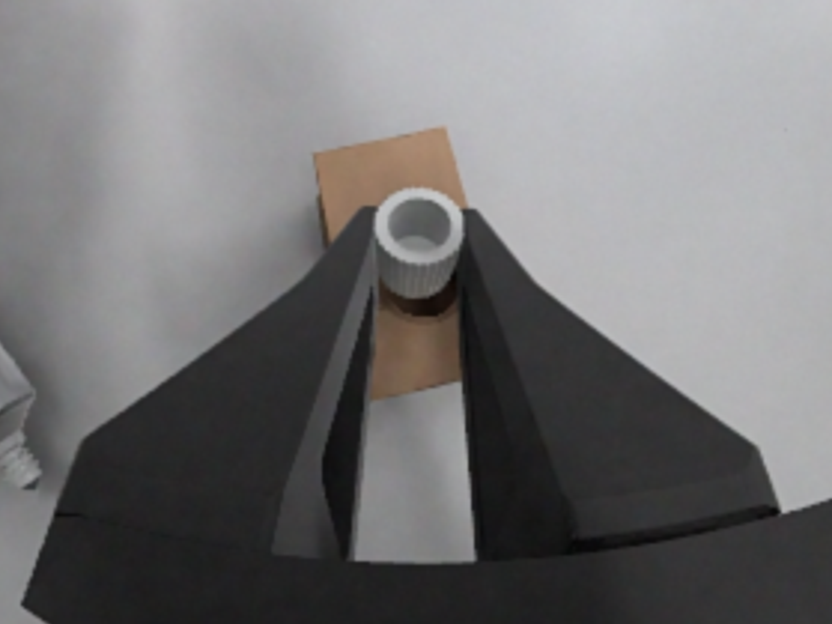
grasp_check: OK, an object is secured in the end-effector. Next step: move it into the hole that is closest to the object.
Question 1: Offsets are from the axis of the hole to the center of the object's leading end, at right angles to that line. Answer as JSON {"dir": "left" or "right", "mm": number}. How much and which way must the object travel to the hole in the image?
{"dir": "right", "mm": 2}
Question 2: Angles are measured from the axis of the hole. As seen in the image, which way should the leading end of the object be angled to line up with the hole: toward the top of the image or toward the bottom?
top
